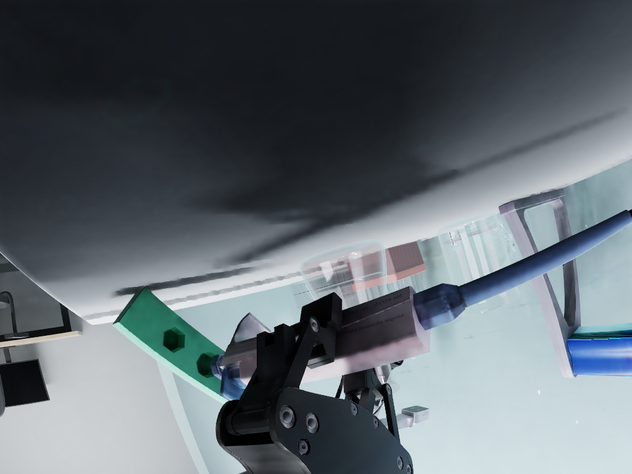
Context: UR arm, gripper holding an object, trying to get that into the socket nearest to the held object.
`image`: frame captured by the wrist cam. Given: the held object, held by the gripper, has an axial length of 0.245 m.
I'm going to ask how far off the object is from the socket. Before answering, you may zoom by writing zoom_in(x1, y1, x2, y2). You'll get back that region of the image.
zoom_in(160, 310, 260, 410)
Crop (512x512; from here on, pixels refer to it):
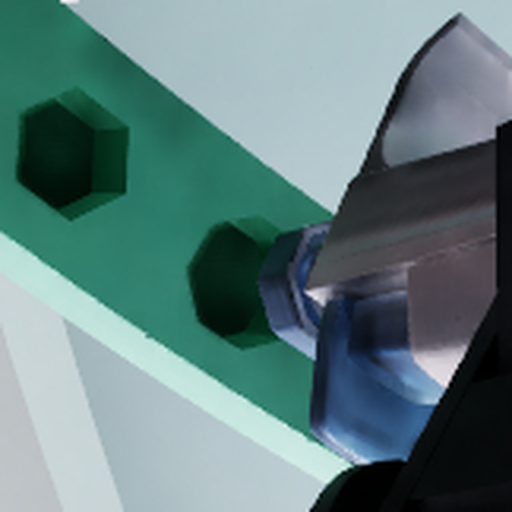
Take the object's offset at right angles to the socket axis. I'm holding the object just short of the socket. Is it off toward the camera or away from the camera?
It's off toward the camera.
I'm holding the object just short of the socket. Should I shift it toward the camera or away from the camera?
I should shift it away from the camera.
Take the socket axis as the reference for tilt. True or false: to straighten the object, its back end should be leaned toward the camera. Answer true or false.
true
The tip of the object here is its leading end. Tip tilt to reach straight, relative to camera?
8° away from the camera.
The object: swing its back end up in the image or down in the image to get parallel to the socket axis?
Down
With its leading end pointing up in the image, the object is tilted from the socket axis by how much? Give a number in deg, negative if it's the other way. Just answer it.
-9
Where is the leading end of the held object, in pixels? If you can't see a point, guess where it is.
(312, 291)
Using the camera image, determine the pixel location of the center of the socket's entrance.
(249, 282)
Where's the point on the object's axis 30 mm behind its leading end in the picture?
(460, 264)
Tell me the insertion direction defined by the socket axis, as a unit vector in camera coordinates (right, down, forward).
[-0.71, 0.30, 0.64]
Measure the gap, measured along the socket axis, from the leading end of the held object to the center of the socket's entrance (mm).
23.5 mm
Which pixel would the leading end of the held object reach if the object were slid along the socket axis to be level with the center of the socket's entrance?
(238, 284)
